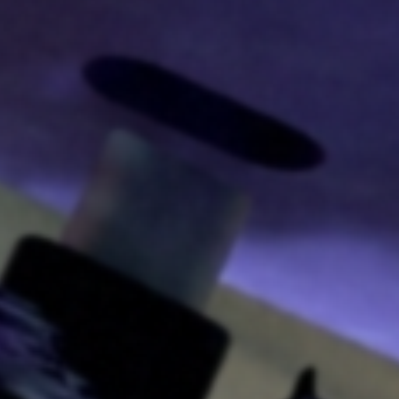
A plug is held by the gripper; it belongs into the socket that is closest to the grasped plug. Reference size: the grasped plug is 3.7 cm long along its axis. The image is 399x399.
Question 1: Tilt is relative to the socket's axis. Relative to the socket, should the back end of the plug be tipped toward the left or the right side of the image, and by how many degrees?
Toward the right side, 5.9 degrees
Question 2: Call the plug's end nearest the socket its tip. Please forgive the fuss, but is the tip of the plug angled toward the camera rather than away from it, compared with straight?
Yes
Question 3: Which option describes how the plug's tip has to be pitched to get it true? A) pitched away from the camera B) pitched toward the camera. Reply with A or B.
A
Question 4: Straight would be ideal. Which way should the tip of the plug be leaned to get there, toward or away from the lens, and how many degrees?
Away from the lens, 7.8°
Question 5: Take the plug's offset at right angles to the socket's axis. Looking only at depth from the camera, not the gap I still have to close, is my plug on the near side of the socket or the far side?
It's on the far side.
